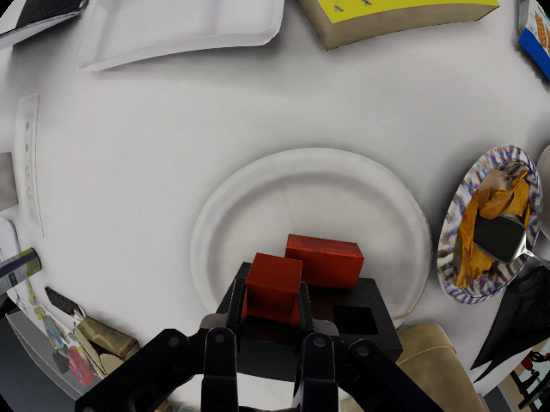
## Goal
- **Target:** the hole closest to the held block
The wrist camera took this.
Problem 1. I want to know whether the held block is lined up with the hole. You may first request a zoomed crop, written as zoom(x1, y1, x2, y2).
zoom(230, 230, 350, 350)
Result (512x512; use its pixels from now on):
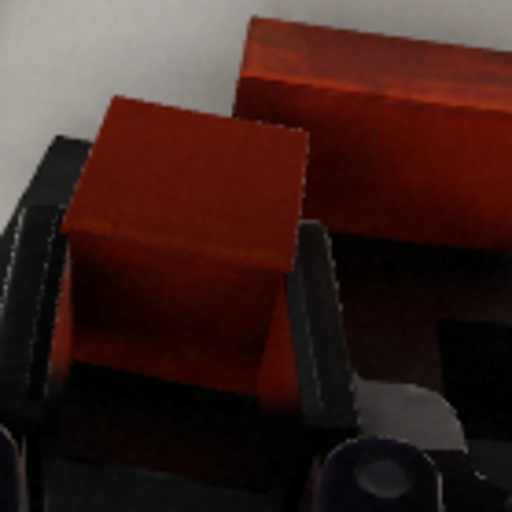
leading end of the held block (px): (174, 308)
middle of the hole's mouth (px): (158, 337)
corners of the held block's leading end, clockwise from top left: (102, 226), (279, 260), (257, 399), (56, 357)
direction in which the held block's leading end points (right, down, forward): [-0.11, 0.89, 0.45]
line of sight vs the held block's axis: 39°
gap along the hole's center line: 7.8 mm
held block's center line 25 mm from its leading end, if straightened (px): (191, 171)
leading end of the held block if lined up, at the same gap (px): (163, 300)
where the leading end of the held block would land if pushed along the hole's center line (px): (169, 345)

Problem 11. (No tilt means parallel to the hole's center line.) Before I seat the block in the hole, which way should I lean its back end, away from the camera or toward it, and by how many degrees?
Away from the camera, by 11 degrees.

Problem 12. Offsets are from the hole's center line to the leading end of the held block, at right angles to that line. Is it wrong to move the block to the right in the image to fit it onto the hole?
Yes

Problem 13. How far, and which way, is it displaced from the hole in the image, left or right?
1.8 mm right

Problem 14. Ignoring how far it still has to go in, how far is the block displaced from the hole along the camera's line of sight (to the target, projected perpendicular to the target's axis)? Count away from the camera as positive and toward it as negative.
-1.5 mm

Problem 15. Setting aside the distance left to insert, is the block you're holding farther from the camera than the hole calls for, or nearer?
Nearer

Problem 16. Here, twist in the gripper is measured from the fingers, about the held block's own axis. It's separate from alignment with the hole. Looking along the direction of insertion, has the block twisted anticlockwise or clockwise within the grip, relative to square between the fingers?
clockwise
